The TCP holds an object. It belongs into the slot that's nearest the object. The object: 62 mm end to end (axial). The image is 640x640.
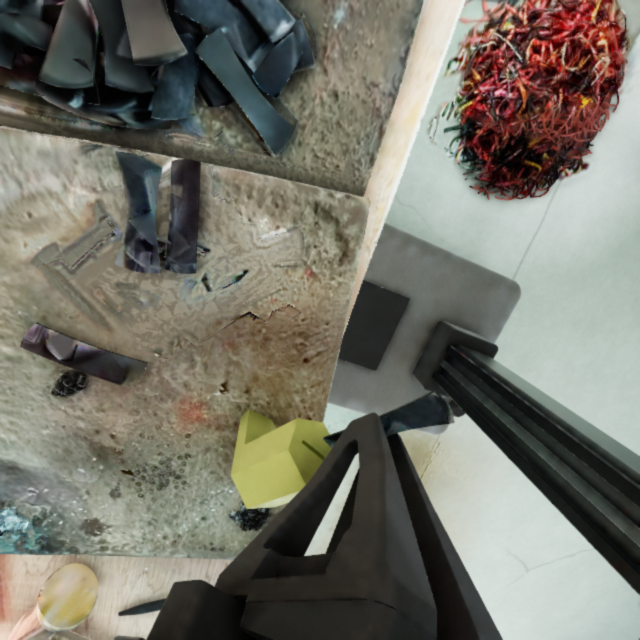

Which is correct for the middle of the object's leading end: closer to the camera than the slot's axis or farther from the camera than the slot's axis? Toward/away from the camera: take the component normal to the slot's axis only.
Farther

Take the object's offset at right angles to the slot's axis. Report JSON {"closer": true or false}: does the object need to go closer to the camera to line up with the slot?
{"closer": true}

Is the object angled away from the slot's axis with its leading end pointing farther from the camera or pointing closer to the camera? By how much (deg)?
0°

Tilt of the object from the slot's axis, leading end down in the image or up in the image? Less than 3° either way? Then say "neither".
neither

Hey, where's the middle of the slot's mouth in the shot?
[316, 452]

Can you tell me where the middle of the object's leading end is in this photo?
[334, 449]

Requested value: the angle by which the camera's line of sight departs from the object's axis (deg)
51

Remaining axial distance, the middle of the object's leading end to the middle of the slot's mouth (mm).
5.2 mm

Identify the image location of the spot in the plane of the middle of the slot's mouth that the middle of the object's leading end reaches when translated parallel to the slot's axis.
[326, 452]

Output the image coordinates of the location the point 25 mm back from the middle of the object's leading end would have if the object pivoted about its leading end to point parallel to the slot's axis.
[374, 432]

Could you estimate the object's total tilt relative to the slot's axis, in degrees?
1
